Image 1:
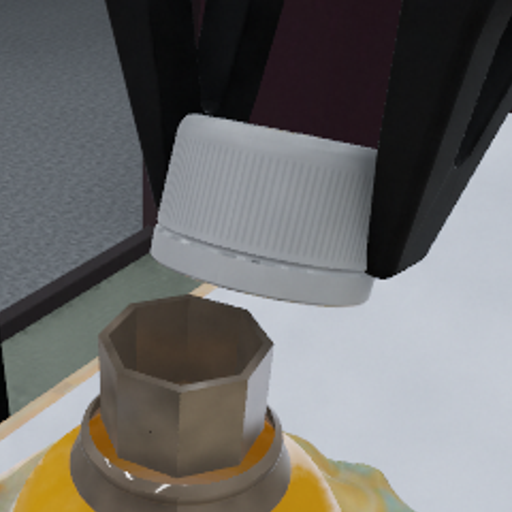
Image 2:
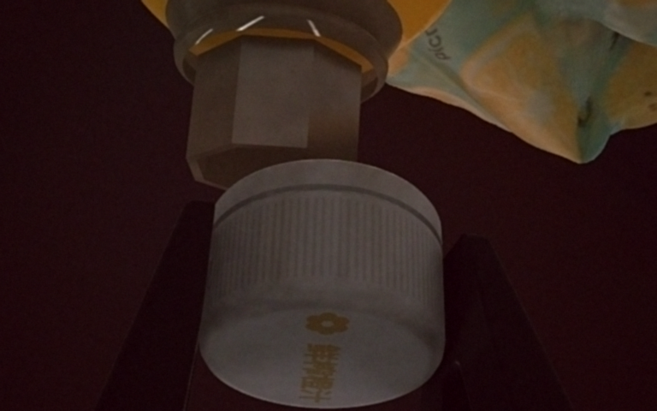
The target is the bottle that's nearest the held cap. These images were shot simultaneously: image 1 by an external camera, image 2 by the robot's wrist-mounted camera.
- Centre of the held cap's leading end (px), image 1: (258, 275)
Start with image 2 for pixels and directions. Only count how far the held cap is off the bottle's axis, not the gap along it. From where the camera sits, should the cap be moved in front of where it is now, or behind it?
behind
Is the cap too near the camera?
Yes
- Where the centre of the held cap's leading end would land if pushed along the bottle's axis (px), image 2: (329, 164)
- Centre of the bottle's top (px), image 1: (185, 338)
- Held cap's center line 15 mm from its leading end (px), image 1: (284, 166)
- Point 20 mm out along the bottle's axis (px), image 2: (261, 310)
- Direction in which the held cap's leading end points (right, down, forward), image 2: [0.02, -0.79, 0.61]
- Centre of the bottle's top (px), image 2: (272, 174)
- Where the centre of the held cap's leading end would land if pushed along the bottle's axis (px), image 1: (251, 333)
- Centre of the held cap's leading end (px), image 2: (325, 233)
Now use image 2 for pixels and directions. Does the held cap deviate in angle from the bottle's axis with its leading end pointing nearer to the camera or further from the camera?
Further
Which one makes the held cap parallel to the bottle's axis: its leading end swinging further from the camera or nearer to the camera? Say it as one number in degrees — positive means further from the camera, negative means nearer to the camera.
-21
